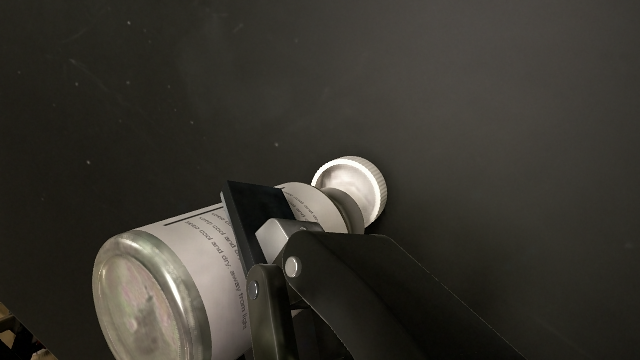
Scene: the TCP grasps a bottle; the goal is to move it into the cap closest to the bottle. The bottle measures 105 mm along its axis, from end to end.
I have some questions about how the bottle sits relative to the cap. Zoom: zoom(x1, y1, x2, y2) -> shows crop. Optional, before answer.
zoom(110, 30, 440, 360)
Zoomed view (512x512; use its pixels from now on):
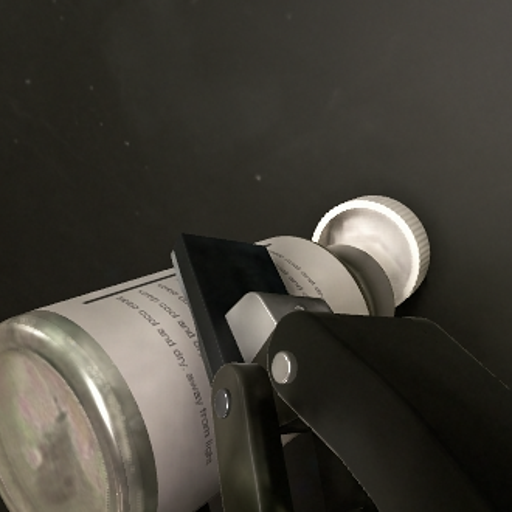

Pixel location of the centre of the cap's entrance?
(362, 258)

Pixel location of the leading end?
(346, 297)

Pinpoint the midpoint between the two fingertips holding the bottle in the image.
(174, 320)

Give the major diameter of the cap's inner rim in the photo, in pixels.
103

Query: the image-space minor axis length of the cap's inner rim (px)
92

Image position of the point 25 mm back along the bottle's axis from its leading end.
(299, 321)

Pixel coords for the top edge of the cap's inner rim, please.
(363, 206)

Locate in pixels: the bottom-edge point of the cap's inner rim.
(362, 307)

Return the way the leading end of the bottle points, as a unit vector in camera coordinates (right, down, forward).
[0.56, -0.18, 0.81]

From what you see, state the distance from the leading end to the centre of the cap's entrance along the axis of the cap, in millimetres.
17

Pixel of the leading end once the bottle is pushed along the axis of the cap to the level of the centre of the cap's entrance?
(365, 284)

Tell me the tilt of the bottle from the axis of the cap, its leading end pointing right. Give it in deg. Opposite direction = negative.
+10

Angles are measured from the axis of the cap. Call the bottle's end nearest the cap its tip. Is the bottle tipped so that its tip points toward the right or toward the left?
Its tip points toward the right.

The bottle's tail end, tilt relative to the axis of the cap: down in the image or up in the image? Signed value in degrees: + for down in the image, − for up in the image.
+1

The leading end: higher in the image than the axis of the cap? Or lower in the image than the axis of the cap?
lower

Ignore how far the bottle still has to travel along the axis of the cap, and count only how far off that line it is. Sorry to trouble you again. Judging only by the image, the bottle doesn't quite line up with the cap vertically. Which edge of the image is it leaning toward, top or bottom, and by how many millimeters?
Bottom, 9 mm
